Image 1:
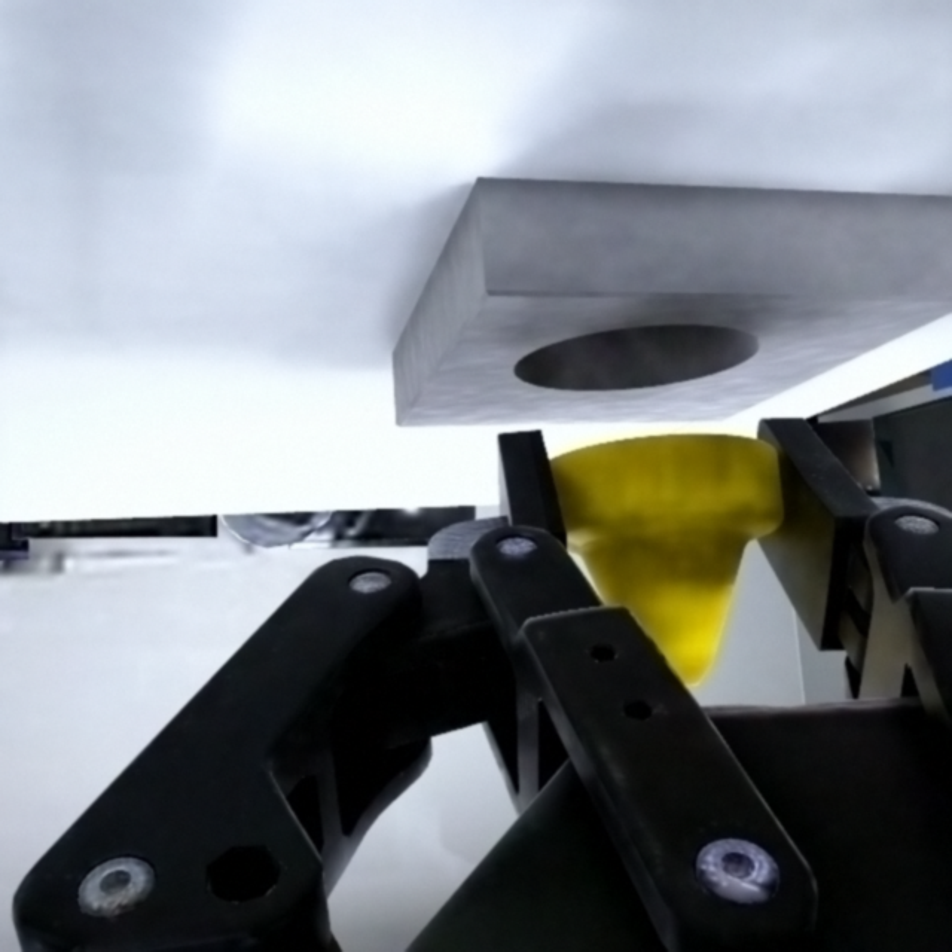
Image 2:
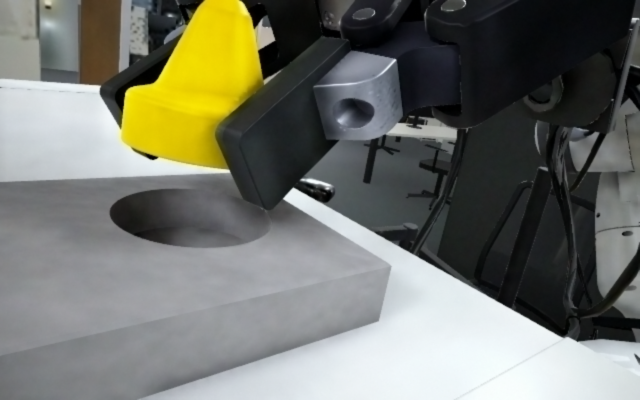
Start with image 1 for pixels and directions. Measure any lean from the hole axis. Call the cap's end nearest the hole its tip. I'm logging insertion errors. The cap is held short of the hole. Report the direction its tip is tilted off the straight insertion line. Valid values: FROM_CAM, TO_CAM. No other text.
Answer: FROM_CAM

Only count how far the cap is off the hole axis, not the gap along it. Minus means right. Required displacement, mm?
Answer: 1.7 mm
